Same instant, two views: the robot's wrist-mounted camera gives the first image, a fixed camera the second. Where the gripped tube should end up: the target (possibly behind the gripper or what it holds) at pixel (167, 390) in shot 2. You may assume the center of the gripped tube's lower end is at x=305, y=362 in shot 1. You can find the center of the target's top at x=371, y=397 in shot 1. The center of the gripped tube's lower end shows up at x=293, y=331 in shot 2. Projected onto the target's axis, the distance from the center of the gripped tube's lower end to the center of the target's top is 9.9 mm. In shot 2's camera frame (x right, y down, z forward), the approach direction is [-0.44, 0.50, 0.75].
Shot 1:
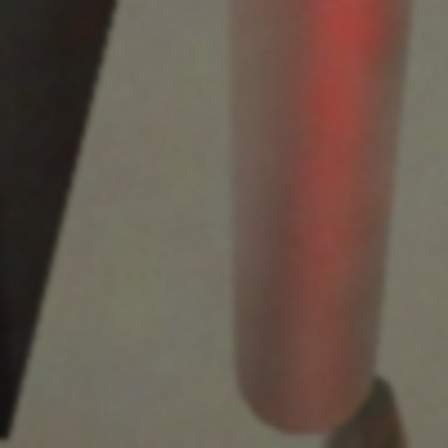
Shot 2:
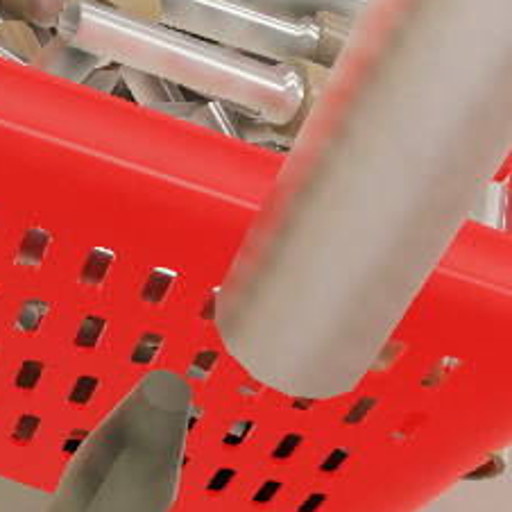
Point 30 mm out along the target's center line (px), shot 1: x=391, y=212
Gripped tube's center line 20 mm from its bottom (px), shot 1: x=311, y=237
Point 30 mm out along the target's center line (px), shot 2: x=311, y=104
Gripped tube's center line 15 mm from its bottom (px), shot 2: x=375, y=189
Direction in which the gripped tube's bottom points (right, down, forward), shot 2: [-0.44, 0.51, 0.74]
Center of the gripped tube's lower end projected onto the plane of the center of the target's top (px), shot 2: x=247, y=410
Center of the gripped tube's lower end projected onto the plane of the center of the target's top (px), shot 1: x=303, y=417
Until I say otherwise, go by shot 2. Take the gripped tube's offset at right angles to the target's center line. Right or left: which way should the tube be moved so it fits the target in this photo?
left
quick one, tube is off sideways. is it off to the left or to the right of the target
to the right
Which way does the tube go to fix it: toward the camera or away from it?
Toward the camera, 2.1 mm.
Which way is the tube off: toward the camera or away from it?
Away from the camera, 2.1 mm.
